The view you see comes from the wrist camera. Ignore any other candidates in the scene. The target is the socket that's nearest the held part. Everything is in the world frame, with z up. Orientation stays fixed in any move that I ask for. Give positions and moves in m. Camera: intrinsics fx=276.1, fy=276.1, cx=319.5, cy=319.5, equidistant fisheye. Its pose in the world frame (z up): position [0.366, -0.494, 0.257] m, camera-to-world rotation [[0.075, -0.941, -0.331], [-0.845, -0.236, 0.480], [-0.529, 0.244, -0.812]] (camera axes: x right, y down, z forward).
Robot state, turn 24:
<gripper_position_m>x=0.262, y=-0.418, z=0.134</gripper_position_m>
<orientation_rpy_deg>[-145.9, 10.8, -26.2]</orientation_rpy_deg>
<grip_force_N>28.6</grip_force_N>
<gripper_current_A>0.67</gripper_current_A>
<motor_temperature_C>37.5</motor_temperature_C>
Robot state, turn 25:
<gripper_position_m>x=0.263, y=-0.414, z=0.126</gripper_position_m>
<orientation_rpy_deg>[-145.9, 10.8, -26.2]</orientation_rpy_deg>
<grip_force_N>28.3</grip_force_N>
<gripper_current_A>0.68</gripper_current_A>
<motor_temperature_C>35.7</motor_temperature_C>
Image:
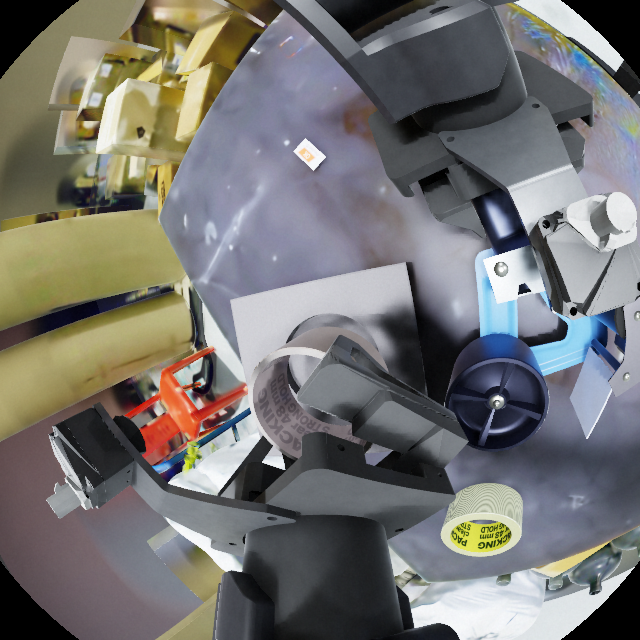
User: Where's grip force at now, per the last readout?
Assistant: 28.3 N
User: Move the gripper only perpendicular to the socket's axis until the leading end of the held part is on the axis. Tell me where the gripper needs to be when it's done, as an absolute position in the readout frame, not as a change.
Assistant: x=0.268, y=-0.404, z=0.128
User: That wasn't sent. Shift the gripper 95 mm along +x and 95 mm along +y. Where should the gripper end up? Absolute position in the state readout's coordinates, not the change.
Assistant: x=0.358, y=-0.319, z=0.126
